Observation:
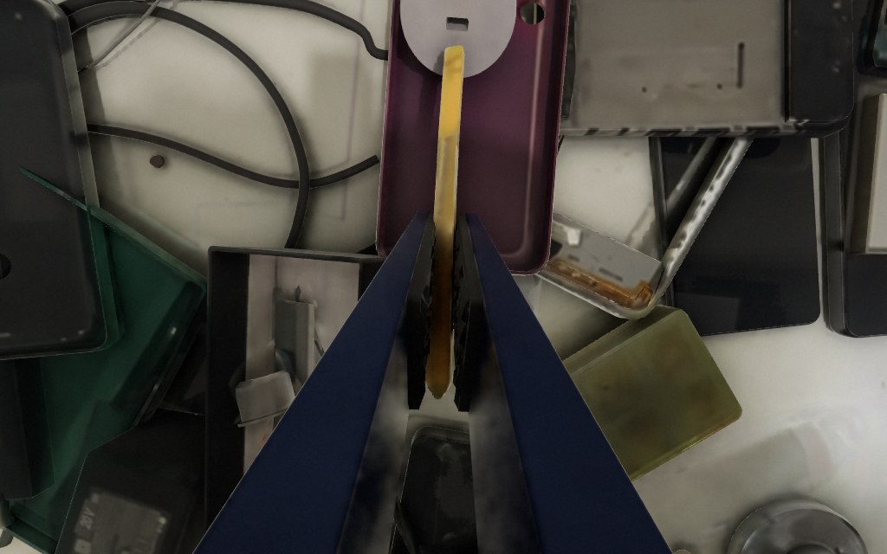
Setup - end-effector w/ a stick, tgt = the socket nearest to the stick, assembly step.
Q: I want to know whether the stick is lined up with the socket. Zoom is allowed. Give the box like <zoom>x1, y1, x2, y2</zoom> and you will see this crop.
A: <zoom>390, 0, 520, 130</zoom>
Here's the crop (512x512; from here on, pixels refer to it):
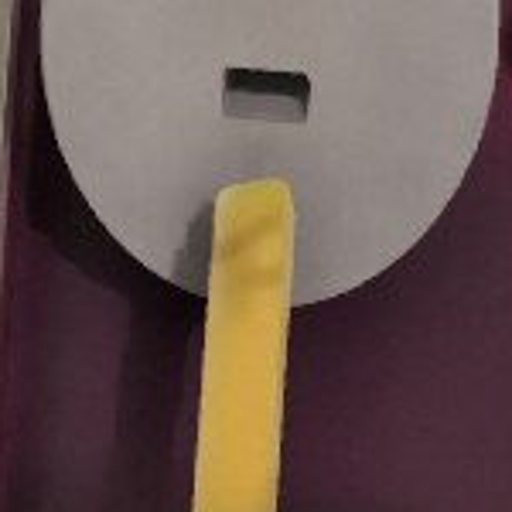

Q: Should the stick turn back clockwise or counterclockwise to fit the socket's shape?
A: clockwise

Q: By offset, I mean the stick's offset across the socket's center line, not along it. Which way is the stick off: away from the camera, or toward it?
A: away

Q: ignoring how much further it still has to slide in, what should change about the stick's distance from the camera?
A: make it closer

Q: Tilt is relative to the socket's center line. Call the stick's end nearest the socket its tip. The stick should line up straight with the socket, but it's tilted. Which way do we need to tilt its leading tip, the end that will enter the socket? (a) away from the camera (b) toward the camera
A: a

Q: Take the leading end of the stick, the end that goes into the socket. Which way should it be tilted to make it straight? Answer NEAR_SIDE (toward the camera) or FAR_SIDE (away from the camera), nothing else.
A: FAR_SIDE

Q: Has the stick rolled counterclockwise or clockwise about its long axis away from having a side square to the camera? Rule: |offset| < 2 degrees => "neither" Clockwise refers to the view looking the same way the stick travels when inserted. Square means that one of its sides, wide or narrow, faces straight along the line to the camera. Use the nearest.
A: counterclockwise

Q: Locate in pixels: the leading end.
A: (255, 194)

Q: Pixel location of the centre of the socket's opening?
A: (265, 96)

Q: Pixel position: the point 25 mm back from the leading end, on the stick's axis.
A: (241, 443)

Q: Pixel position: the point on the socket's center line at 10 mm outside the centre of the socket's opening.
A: (258, 189)

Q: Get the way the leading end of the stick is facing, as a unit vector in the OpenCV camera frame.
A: [0.05, -0.98, 0.20]

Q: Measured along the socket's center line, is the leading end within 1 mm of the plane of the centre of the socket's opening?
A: no

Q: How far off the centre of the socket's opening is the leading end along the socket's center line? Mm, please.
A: 4.7 mm

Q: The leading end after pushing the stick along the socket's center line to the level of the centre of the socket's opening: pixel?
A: (258, 152)

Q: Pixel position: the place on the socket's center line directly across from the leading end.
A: (262, 140)
